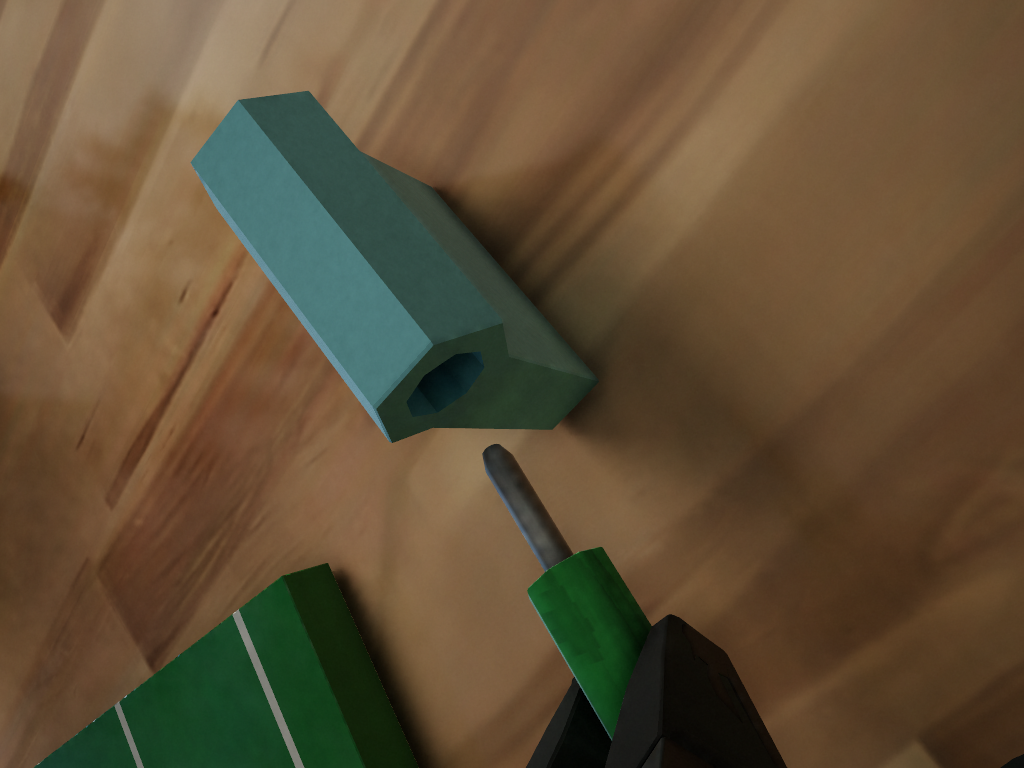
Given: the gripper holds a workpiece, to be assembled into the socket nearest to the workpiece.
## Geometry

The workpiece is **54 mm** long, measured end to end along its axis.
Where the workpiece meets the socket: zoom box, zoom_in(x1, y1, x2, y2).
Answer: zoom_in(290, 208, 850, 768)
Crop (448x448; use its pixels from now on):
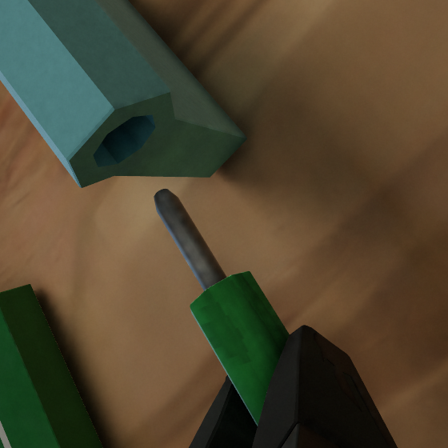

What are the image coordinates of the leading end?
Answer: (160,192)

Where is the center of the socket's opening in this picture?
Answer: (125,141)

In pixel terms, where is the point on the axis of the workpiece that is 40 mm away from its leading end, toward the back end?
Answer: (266,368)

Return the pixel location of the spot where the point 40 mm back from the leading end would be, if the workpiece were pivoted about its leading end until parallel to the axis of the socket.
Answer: (287,353)

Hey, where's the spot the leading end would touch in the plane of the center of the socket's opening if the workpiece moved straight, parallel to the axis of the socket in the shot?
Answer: (134,159)

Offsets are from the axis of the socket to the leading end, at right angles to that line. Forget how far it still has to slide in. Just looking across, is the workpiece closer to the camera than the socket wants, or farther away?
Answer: farther away

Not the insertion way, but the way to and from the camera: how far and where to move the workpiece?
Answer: 10 mm closer to the camera

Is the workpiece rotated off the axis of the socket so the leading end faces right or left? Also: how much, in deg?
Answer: Right, 7°

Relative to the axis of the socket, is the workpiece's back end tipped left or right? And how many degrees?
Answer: Left, 7°
